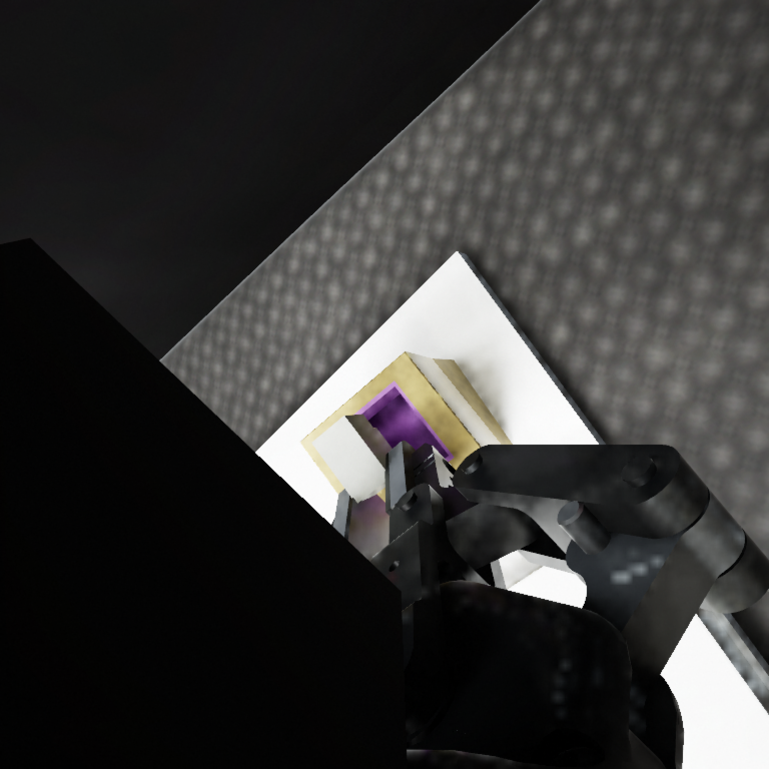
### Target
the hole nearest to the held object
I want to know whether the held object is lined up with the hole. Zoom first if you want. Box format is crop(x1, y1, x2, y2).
crop(260, 350, 520, 610)
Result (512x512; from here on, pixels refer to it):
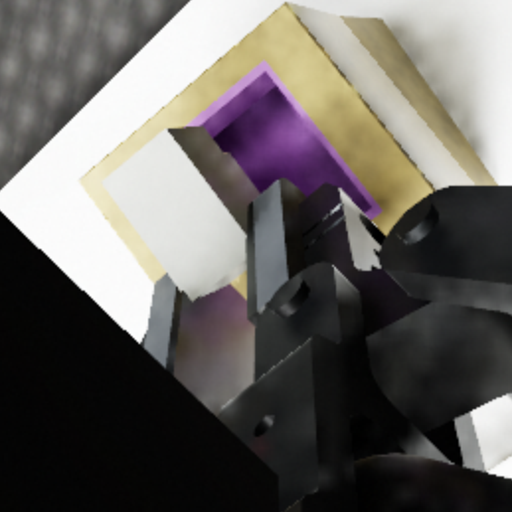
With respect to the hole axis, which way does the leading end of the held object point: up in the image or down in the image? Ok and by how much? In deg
1° up
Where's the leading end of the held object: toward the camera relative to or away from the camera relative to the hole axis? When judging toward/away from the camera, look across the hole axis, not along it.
away
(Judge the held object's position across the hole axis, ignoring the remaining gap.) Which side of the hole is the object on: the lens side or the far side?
the far side
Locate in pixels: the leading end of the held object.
(233,200)
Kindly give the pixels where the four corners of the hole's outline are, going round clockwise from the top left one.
(179,142), (264,70), (372,207), (282,279)
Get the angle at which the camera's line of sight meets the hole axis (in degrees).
16
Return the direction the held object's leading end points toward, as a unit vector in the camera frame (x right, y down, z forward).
[0.29, 0.01, 0.96]
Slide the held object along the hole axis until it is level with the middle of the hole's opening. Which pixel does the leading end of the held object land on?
(235,199)
